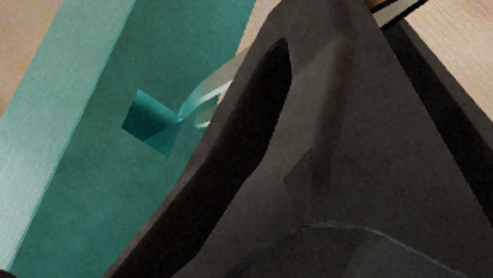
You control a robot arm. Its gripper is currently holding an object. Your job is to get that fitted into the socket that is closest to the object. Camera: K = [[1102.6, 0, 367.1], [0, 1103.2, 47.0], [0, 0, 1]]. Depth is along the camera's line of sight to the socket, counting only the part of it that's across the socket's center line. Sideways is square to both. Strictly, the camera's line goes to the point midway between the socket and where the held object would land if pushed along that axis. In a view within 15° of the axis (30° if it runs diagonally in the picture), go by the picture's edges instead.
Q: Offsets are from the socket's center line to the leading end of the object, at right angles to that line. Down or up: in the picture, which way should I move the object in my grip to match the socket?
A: up
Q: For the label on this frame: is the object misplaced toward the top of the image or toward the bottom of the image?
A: Bottom
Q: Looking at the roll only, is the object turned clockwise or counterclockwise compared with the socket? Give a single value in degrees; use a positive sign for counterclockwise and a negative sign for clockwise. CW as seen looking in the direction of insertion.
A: 4
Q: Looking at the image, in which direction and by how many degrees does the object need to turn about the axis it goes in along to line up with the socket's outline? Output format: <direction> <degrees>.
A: clockwise 4
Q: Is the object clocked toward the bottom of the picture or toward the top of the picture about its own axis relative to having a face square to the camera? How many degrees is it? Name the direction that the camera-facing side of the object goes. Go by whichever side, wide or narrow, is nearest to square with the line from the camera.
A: Down, 36°
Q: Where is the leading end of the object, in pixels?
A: (190, 116)
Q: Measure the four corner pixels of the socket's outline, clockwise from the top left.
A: (138, 88), (184, 118), (168, 158), (121, 127)
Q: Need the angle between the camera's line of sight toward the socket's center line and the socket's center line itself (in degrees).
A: 37°
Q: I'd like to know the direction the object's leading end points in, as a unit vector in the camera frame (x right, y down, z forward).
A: [-0.63, 0.35, 0.69]
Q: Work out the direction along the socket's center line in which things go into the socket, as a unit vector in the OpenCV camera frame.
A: [-0.67, 0.34, 0.66]
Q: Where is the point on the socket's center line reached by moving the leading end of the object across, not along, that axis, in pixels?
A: (185, 105)
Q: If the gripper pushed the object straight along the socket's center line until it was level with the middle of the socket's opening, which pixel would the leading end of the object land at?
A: (157, 133)
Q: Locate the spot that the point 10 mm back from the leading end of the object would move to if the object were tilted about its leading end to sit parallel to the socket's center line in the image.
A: (224, 98)
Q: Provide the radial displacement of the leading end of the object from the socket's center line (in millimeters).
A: 2 mm
